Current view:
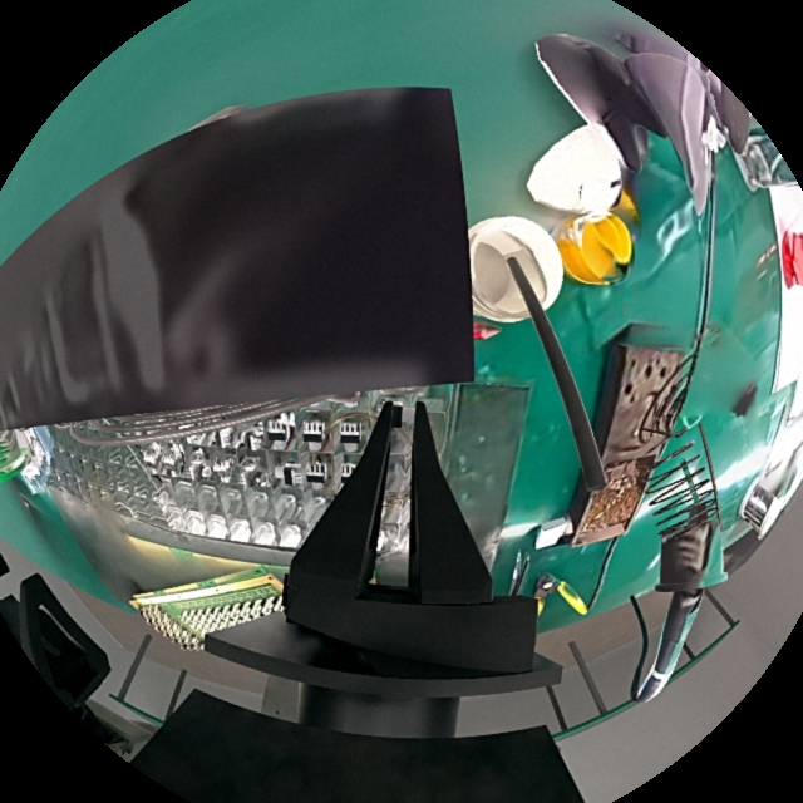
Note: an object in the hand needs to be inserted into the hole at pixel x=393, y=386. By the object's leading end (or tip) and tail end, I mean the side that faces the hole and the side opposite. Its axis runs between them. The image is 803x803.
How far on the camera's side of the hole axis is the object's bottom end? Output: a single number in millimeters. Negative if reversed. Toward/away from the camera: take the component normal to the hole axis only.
-8.6
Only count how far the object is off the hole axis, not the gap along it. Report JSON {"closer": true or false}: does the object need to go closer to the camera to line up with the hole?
{"closer": true}
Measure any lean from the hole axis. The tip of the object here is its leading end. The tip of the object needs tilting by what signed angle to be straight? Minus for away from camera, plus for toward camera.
+9°
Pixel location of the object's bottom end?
[397, 412]
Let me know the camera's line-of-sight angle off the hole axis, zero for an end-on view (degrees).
16°
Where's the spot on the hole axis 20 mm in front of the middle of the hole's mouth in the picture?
[395, 399]
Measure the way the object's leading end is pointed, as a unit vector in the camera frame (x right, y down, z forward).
[0.02, -0.17, 0.98]
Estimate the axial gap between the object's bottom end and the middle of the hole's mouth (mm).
12.2 mm
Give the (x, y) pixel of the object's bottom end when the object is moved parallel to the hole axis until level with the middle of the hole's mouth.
[395, 403]
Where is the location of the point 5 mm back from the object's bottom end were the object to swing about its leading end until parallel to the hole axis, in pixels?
[397, 416]
